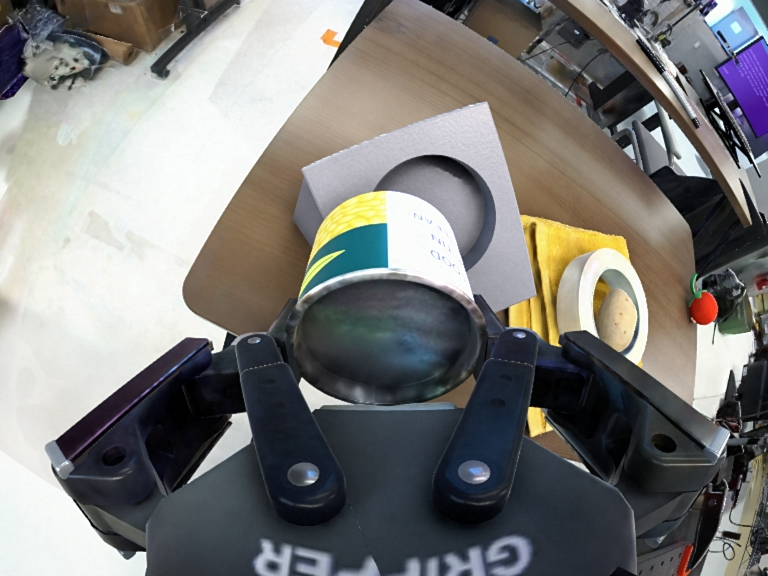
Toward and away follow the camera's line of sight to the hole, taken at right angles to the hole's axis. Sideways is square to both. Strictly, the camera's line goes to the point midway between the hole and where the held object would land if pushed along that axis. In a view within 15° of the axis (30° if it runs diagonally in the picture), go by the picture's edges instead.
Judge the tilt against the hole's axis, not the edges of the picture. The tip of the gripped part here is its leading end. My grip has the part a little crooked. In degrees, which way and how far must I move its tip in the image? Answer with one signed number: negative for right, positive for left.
10°
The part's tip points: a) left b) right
b
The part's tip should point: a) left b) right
a
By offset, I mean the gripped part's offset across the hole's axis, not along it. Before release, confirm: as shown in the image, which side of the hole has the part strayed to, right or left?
Left
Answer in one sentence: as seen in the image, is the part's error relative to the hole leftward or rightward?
Its error is leftward.
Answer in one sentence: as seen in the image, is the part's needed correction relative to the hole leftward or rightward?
Its needed correction is rightward.
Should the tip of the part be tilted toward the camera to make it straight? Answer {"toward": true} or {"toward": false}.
{"toward": false}
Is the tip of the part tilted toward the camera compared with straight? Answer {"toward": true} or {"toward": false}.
{"toward": true}
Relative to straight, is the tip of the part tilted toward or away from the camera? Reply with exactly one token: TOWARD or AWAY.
TOWARD
